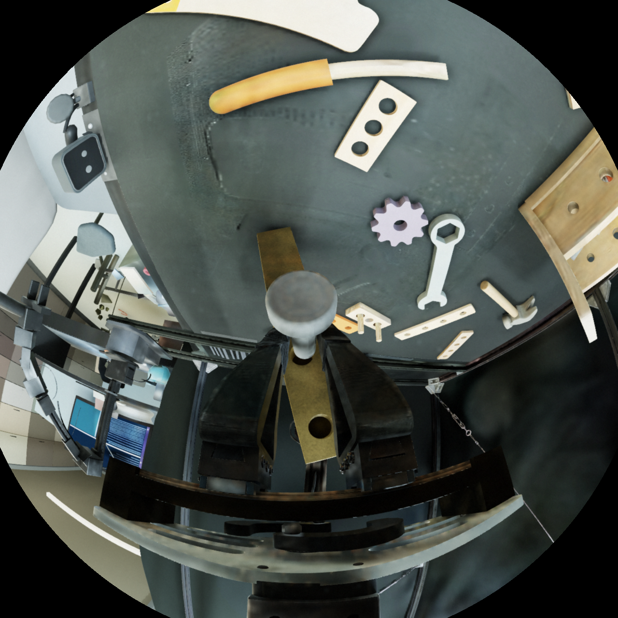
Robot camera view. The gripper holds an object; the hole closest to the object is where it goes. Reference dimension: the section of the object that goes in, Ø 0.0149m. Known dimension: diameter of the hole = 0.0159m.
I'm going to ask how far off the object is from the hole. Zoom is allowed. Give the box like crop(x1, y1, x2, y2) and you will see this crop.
crop(250, 290, 350, 390)
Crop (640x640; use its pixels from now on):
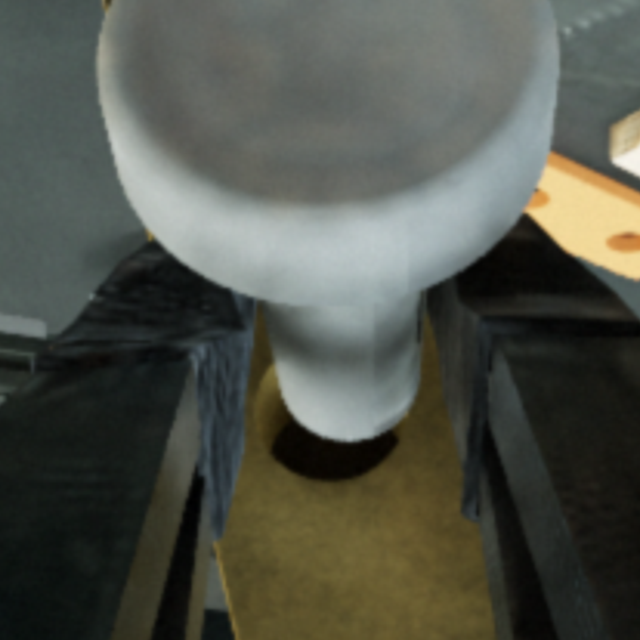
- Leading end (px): [349, 378]
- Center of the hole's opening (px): [330, 408]
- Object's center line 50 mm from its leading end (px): [329, 78]
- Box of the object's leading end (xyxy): [279, 316, 419, 442]
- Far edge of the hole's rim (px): [325, 338]
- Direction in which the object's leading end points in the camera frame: [0.01, 0.57, 0.82]
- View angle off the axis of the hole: 19.8°
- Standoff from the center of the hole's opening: 8.0 mm
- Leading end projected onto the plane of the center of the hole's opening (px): [351, 405]
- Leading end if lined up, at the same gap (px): [328, 381]

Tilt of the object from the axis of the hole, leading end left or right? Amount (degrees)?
Right, 0.2°

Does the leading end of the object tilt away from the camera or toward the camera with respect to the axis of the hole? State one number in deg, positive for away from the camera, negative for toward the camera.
-4.2

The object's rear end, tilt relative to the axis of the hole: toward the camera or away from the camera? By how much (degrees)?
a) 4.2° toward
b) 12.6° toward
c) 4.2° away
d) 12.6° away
c

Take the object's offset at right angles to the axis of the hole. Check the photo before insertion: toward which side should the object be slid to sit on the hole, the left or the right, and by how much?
The left, 2.1 mm

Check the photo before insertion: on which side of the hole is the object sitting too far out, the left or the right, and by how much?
The right, 2.1 mm

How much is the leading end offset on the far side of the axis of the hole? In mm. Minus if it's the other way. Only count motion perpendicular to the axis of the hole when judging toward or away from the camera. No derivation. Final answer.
0.2
